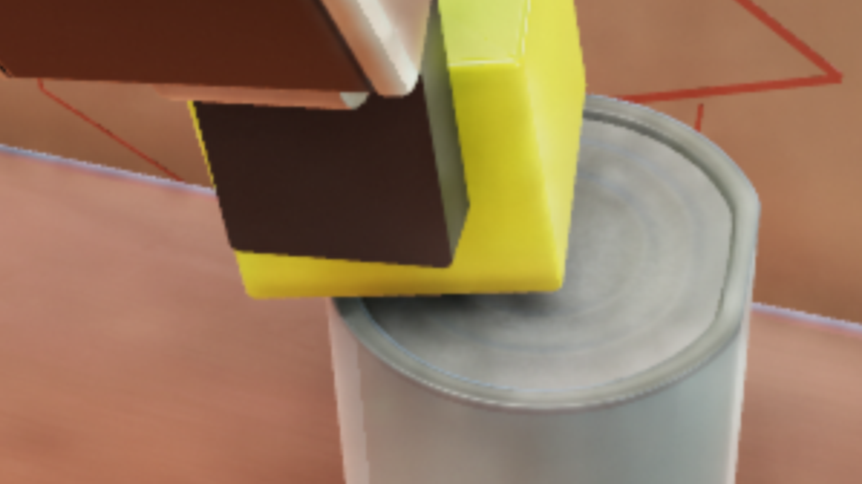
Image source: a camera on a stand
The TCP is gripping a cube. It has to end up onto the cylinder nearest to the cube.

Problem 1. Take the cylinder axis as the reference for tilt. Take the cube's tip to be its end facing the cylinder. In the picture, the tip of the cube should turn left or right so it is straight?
left
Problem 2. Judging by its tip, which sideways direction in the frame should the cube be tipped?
Left
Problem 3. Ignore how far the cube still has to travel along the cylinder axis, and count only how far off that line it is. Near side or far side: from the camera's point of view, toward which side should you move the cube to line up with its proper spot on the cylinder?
Near side
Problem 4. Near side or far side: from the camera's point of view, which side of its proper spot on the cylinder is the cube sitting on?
Far side
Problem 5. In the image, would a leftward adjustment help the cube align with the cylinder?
No
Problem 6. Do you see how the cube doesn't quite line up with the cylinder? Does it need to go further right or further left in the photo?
It needs to go further right.
